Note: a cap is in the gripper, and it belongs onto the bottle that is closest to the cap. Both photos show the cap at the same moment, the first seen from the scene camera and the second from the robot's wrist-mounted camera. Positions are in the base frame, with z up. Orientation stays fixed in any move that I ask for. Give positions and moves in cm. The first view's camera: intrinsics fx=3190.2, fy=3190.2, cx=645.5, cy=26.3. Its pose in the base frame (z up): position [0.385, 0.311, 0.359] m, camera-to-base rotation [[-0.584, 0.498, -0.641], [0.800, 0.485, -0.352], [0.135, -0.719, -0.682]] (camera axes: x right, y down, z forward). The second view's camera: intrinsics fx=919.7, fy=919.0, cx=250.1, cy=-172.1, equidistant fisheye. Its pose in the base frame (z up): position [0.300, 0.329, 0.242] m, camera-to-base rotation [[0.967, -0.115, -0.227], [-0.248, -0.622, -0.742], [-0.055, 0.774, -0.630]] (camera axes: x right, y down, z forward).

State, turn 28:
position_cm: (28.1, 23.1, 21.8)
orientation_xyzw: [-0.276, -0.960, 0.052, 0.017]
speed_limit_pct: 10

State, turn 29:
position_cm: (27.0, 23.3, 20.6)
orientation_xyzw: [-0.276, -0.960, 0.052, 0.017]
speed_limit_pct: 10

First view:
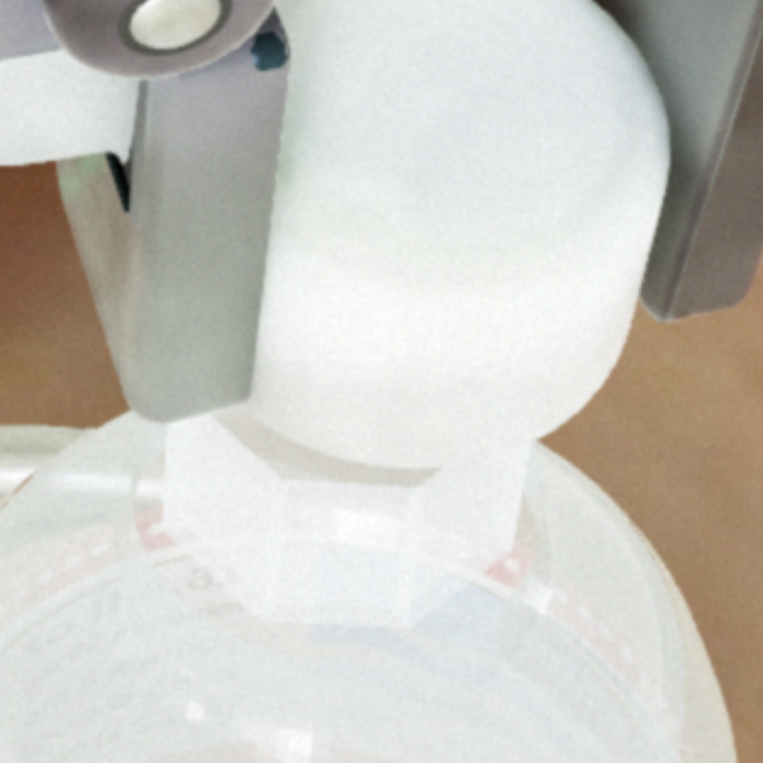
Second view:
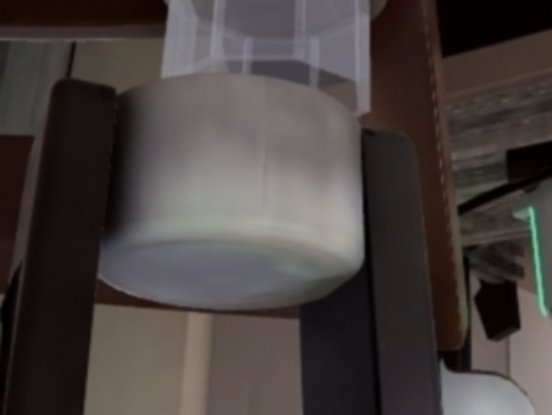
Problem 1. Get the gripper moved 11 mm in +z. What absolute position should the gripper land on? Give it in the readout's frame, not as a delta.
(27.0, 23.3, 21.7)
